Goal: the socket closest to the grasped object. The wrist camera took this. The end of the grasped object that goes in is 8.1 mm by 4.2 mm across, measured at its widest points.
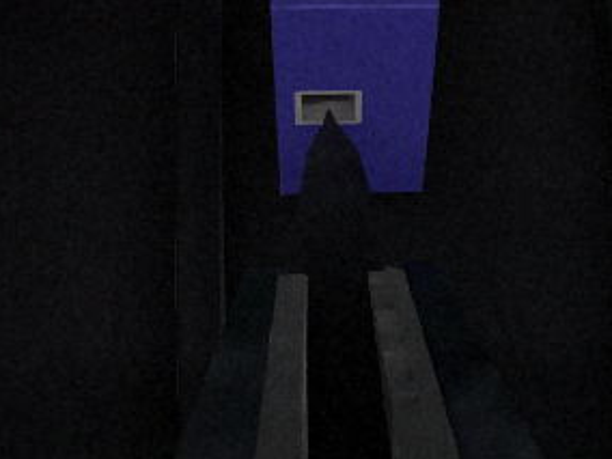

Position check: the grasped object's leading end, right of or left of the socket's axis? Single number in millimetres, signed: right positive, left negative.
0

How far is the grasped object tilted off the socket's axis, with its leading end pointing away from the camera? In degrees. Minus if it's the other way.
24.4

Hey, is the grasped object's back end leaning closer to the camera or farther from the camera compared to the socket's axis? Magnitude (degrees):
Closer, 24.4°

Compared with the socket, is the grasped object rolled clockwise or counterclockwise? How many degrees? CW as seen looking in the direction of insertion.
Counterclockwise, 0.7°

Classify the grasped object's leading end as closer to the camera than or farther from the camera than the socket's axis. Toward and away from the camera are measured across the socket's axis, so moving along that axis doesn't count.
Closer

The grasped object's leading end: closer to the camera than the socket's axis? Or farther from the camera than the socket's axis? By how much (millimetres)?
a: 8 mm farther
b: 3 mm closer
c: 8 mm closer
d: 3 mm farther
b
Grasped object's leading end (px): x=329, y=114
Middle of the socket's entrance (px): x=328, y=107
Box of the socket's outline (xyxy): [300, 93, 355, 121]
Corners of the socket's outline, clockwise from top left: x=300, y=94, x=355, y=93, x=354, y=120, x=301, y=121
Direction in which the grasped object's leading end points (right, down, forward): [0.00, -0.53, 0.85]
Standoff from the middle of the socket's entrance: 6 mm
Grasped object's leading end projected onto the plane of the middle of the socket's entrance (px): x=328, y=96
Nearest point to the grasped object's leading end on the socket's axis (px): x=329, y=125
